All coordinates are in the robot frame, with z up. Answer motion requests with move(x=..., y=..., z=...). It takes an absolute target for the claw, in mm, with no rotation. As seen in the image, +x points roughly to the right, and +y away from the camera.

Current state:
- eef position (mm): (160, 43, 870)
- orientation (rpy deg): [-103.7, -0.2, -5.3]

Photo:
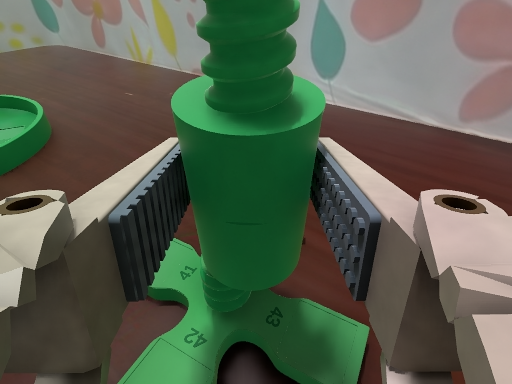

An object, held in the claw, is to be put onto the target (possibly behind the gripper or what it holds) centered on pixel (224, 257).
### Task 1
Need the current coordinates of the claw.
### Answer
(160, 43, 870)

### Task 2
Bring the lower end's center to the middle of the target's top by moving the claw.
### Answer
move(x=148, y=44, z=863)
